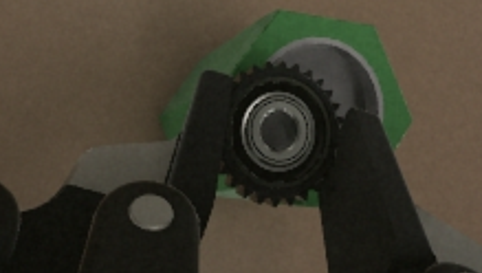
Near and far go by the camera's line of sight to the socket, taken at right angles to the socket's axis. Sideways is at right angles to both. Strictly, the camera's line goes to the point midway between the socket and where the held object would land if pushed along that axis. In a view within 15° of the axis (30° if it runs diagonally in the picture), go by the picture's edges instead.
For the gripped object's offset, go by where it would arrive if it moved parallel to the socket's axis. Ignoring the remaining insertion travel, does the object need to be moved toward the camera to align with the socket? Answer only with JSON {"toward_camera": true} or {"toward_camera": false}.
{"toward_camera": false}

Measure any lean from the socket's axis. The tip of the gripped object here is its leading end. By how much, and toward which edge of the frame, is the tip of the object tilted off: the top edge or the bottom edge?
8° toward the bottom edge

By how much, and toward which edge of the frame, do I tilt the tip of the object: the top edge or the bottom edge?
8° toward the top edge

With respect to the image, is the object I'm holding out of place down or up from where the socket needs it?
down

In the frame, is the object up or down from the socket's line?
It's down from the line in the frame.

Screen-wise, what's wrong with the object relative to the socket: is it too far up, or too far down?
It's too far down on the screen.

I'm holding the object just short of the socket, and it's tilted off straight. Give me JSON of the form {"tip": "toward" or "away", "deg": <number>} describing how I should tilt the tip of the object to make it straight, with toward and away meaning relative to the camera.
{"tip": "toward", "deg": 6}

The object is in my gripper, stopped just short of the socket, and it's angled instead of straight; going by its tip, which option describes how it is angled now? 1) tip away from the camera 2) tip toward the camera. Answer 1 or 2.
1
